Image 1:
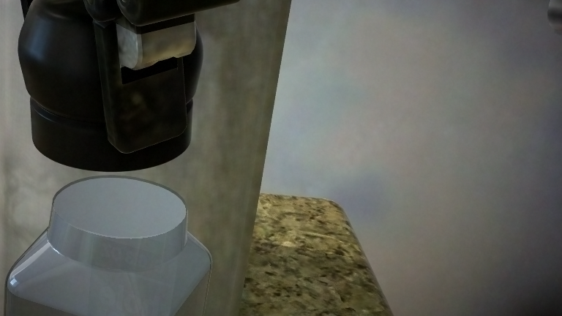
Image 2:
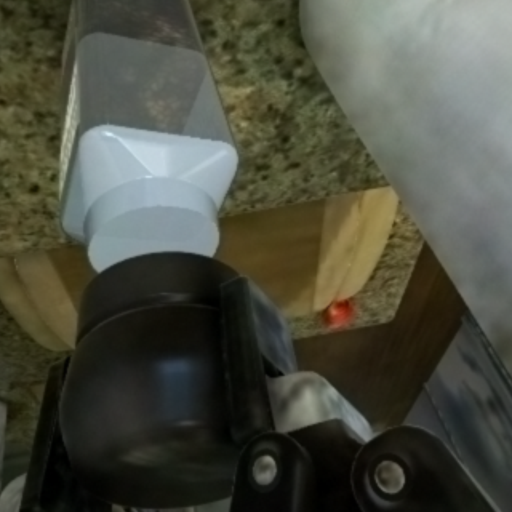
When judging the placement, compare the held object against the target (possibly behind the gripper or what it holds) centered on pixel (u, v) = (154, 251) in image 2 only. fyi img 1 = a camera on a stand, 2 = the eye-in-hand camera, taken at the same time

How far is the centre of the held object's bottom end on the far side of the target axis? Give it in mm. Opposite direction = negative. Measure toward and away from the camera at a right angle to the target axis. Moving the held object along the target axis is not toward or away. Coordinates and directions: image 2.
-4.5
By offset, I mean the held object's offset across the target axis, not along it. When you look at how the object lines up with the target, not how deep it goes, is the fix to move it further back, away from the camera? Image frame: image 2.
Yes
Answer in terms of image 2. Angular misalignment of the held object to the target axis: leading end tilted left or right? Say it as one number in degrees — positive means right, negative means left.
3.3
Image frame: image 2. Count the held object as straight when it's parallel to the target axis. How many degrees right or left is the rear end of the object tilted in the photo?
3.3° left.
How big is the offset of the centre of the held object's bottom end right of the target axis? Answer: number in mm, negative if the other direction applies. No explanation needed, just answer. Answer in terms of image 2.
0.8
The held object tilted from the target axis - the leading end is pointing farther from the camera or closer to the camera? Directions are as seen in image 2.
Farther
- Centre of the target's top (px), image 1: (121, 203)
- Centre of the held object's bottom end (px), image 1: (113, 136)
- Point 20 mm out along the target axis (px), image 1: (127, 146)
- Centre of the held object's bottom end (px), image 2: (165, 306)
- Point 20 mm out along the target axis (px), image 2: (162, 308)
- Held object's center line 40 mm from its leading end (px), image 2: (178, 461)
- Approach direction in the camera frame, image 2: [-0.14, -0.70, 0.70]
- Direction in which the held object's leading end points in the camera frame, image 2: [-0.07, -0.65, 0.75]
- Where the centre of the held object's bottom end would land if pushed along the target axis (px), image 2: (155, 242)
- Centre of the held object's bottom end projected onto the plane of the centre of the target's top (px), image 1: (107, 201)
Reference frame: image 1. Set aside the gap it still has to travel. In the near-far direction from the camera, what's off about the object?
It's too far from the camera.
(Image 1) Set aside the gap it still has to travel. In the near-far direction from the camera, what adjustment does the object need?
Move it nearer the camera.
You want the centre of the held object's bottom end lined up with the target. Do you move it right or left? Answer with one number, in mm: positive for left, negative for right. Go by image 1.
-4.4
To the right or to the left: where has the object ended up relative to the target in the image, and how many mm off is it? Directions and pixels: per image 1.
To the left, 4.4 mm
